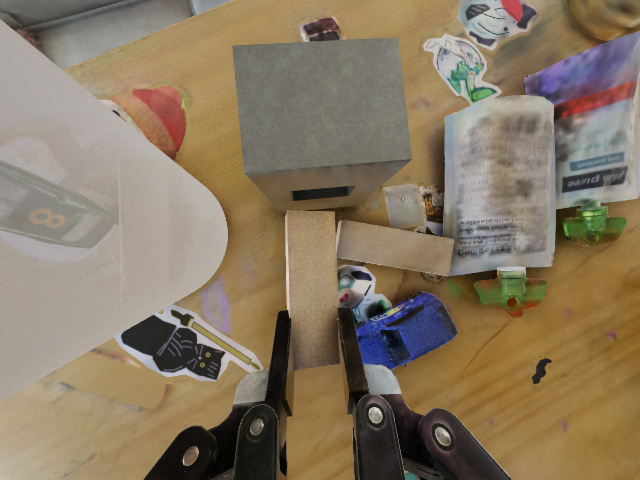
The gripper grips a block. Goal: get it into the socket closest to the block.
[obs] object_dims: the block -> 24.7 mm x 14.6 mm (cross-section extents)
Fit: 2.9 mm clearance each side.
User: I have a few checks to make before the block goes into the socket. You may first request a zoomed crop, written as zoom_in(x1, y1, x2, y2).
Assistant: zoom_in(170, 160, 410, 400)
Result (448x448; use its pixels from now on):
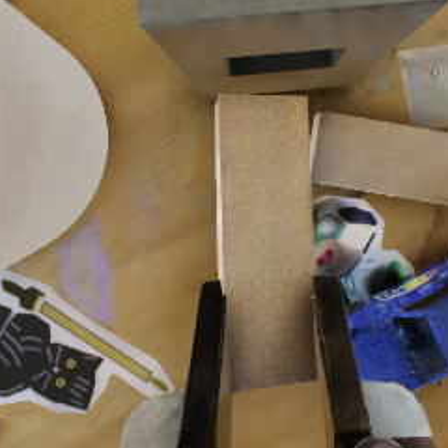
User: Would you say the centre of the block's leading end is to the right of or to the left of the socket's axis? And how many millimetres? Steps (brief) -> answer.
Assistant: Leading end at (259, 100), socket at (283, 63)
Gap along the axis ≈ 8.1 mm
Pushed straight in, it lands at (256, 72)
Its miss has a component of 27.8 px to the left
Scale that way ≈ 3.59 px/mm
Offset = 27.8 / 3.59 = 7.7 mm
Answer: Left, 7.7 mm
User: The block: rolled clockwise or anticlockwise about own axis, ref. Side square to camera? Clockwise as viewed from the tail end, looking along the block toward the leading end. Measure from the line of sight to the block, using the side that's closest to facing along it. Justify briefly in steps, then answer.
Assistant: Across its leading end, its midline runs from (216, 99) to (300, 101)
Square to the camera, that would run from (216, 101) to (302, 99)
So it's rolled about 10° clockwise
Answer: Clockwise
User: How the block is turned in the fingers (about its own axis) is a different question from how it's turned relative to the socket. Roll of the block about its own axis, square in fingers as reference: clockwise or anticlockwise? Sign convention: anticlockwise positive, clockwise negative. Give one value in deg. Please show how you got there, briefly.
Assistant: Across its leading end, its midline runs from (216, 99) to (300, 101)
Square in the fingers, that would run from (216, 101) to (302, 99)
So it's rolled about 12° clockwise
Answer: -12
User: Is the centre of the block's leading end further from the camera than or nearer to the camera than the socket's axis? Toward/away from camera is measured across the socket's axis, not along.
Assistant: Further
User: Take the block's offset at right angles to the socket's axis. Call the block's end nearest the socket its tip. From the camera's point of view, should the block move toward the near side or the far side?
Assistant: Toward the near side.
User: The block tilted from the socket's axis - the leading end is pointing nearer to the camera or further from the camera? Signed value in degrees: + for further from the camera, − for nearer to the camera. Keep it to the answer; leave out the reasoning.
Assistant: 4
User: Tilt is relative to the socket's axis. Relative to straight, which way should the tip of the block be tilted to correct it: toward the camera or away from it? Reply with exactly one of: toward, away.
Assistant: toward
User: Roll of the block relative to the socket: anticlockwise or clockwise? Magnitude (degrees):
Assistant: Clockwise, 10 deg
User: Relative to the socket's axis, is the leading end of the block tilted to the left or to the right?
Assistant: Right
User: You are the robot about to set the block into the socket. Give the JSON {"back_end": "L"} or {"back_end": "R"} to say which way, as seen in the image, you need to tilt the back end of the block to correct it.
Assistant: {"back_end": "R"}
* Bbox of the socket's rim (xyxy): [223, 47, 348, 76]
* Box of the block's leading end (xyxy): [214, 93, 308, 106]
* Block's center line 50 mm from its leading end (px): (265, 278)
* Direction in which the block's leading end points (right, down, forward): [-0.04, -1.00, 0.09]
